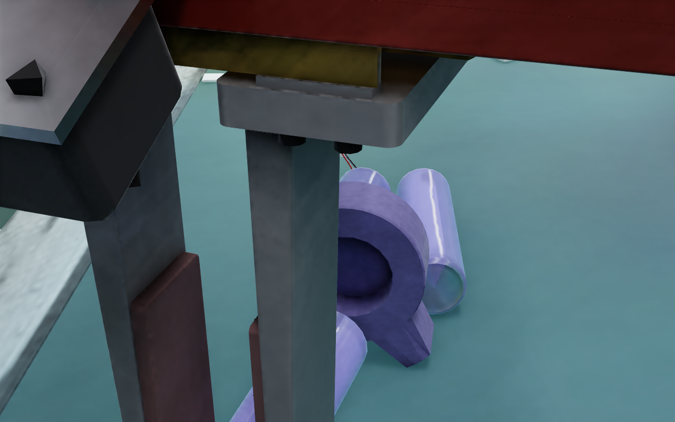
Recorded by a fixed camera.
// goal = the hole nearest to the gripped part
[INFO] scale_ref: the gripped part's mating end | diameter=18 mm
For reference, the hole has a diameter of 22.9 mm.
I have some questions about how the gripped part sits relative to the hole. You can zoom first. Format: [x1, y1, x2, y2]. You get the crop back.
[240, 172, 490, 422]
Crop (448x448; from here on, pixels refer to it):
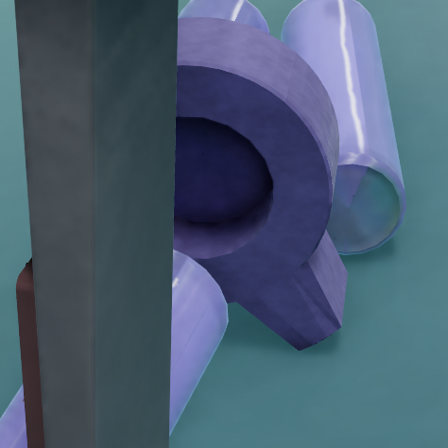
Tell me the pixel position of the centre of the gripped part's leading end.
(164, 295)
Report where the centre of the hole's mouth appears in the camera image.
(193, 188)
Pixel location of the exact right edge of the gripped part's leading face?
(229, 323)
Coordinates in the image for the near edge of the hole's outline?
(212, 119)
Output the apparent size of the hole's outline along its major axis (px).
161
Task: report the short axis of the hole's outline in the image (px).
139
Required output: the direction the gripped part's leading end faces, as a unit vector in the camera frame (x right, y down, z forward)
[0.36, -0.52, 0.78]
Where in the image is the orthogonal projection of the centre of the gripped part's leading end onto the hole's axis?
(163, 292)
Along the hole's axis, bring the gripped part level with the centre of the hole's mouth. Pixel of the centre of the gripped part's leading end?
(194, 191)
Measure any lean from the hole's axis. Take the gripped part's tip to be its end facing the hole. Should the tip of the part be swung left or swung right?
It should be swung left.
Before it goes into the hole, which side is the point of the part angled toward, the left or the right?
It's angled toward the right.
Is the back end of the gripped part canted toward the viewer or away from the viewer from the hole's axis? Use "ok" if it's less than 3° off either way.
Away
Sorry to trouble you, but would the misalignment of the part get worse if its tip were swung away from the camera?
No
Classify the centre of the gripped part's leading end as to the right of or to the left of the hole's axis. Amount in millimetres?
0.3 mm right
